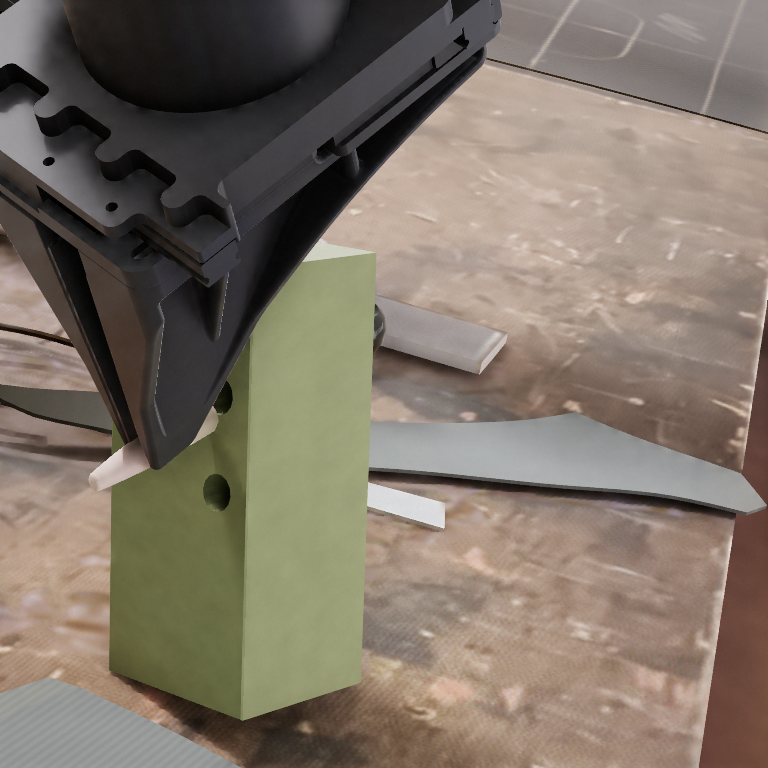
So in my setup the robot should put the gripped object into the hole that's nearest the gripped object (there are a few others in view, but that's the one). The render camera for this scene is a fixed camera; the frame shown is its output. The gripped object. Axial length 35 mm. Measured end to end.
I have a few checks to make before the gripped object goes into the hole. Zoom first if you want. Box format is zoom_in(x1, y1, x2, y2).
zoom_in(100, 320, 250, 470)
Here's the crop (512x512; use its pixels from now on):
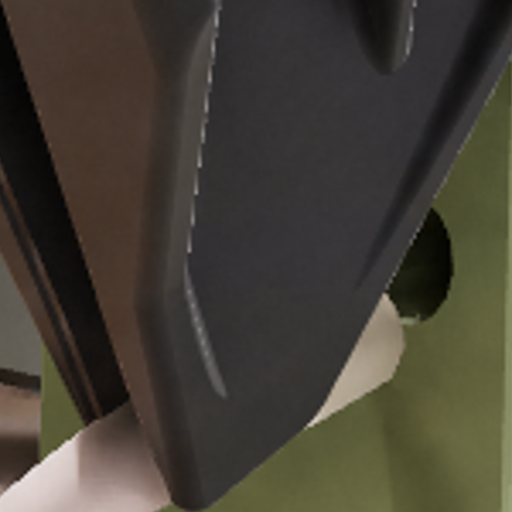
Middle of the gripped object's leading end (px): [379, 315]
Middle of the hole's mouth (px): [405, 258]
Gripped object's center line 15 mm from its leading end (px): [207, 415]
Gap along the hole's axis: 1 mm
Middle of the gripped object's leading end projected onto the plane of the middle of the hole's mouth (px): [394, 313]
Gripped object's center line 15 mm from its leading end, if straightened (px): [217, 346]
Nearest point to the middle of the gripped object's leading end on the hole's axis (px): [391, 261]
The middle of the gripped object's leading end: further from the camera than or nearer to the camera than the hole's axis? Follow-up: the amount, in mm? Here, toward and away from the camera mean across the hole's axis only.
2 mm further
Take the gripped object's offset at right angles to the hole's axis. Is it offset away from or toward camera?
Away
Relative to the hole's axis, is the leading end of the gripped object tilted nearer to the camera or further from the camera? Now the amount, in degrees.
15 deg nearer
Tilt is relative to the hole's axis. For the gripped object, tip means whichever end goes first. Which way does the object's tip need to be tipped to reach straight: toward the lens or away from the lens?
Away from the lens, by 15°.
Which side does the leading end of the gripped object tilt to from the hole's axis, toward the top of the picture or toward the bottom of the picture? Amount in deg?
18 deg up
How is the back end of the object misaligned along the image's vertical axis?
Tilted down
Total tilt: 23 deg
